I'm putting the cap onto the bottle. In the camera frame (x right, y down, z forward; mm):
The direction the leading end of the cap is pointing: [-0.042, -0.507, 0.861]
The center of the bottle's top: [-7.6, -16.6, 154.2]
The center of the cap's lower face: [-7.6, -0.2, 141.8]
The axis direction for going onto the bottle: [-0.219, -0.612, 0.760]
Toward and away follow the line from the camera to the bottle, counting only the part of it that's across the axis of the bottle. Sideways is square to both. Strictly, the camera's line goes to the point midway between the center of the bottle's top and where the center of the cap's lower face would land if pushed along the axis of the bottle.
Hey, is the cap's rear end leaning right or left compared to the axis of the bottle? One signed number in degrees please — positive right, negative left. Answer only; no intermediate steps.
-8
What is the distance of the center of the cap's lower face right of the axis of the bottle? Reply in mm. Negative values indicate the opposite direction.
-5.3
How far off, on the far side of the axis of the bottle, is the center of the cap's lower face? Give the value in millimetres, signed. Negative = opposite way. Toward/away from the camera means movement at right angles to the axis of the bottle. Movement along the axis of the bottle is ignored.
3.9
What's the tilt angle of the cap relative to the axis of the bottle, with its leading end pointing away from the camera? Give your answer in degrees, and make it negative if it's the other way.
10
